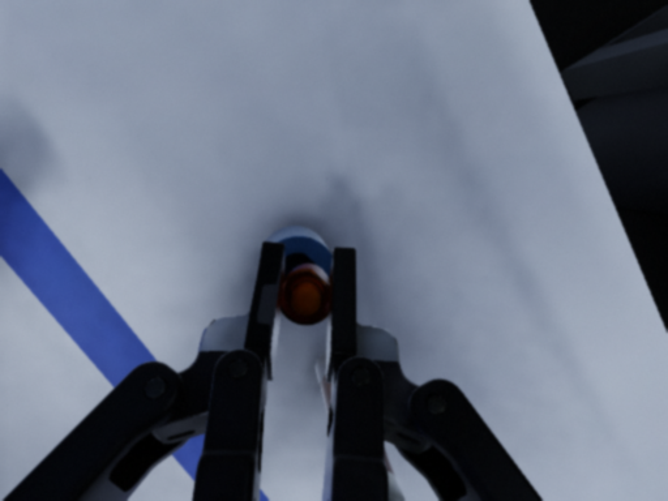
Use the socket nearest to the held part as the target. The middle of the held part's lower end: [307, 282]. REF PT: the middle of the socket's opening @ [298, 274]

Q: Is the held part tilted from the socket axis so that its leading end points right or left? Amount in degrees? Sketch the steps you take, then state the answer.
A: Leading end at [307, 282]
20 mm back along its center line: [306, 295]
If it were straight, that would be at [313, 300]
The difference has a component of 5.2 px left
At about 3.07 px/mm, that's 5.2 / 3.07 = 1.7 mm
Its back end leans asin(1.7 / 20) = 5° that way, so its leading end points right
Final answer: Right, 5 deg
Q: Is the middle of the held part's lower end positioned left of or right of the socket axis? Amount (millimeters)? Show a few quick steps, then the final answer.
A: Leading end at [307, 282], socket at [298, 274]
Gap along the axis ≈ 21.6 mm
Pushed straight in, it lands at [303, 268]
Its miss has a component of 6.6 px right
Scale that way ≈ 2.4 px/mm
Offset = 6.6 / 2.4 = 2.8 mm
Final answer: Right, 2.8 mm
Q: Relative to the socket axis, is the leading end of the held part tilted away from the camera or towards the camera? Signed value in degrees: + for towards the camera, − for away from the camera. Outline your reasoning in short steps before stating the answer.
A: Leading end at [307, 282]
20 mm back along its center line: [306, 295]
If it were straight, that would be at [313, 300]
The difference has a component of 6.5 px towards the camera
At about 2.91 px/mm, that's 6.5 / 2.91 = 2.2 mm
Its back end leans asin(2.2 / 20) = 6° that way, so its leading end points away from the camera
Final answer: -6
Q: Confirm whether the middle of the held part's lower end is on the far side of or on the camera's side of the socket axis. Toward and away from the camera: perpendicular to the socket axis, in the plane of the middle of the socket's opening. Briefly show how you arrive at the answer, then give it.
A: Leading end at [307, 282], socket at [298, 274]
Gap along the axis ≈ 21.6 mm
Pushed straight in, it lands at [303, 268]
Its miss has a component of 4.9 px towards the camera
Scale that way ≈ 2.31 px/mm
Offset = 4.9 / 2.31 = 2.1 mm
Final answer: Camera's side
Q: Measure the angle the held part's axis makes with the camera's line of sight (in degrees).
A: 12 deg
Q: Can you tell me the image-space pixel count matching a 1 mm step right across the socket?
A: 2.4
